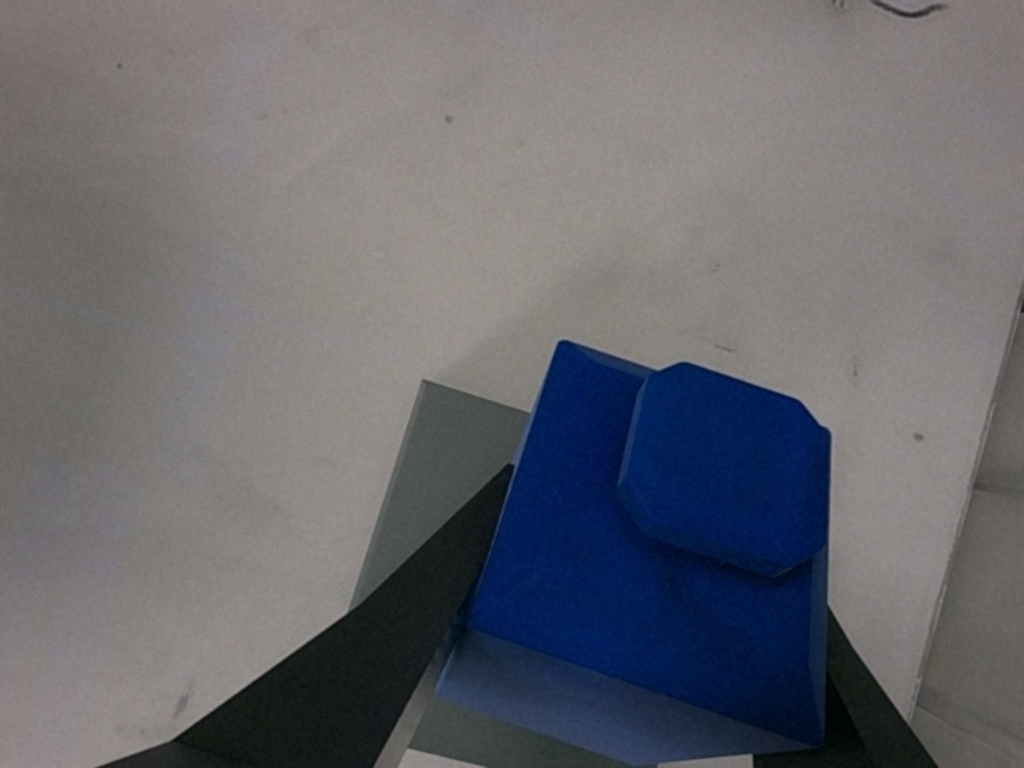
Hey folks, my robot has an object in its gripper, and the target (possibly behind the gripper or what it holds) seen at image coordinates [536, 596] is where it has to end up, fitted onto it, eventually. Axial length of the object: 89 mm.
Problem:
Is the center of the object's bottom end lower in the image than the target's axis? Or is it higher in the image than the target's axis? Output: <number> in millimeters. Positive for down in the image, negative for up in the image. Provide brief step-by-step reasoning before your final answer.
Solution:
Leading end at (562,622), target at (536,596)
Gap along the axis ≈ 23.5 mm
Pushed straight on, it lands at (542,592)
Its miss has a component of 3.4 px up in the image
Scale that way ≈ 3.87 px/mm
Offset = 3.4 / 3.87 = 0.9 mm
=> -0.9
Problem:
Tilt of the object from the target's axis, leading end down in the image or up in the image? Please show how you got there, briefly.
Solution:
Leading end at (562,622)
50 mm back along its center line: (629,556)
If it were straight, that would be at (634,729)
The difference has a component of 158.0 px up in the image
At about 6.45 px/mm, that's 158.0 / 6.45 = 24.5 mm
Its rear end leans asin(24.5 / 50) = 29° that way, so its leading end points down in the image
=> down
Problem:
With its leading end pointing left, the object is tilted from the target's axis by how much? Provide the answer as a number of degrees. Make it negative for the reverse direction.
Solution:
2
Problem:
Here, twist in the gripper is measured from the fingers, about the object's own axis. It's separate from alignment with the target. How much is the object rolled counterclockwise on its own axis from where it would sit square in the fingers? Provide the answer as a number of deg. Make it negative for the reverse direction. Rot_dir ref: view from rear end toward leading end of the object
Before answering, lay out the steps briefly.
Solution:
Across its leading end, its midline runs from (468,589) to (656,654)
Square in the fingers, that would run from (467,592) to (656,652)
So it's rolled about 1° clockwise
=> -1
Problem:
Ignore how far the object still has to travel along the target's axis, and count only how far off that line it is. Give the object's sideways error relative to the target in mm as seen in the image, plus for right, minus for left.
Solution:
+1.5 mm
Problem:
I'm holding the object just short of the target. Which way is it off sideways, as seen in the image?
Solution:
Right.
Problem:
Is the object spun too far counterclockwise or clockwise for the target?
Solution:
Clockwise
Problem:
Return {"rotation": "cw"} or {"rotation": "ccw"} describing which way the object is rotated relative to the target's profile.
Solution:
{"rotation": "cw"}
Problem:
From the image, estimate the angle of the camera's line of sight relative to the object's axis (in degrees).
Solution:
18°
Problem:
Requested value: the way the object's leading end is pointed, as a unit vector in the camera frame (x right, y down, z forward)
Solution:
[-0.16, 0.52, 0.84]
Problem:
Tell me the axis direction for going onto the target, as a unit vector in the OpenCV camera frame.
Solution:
[-0.14, 0.03, 0.99]
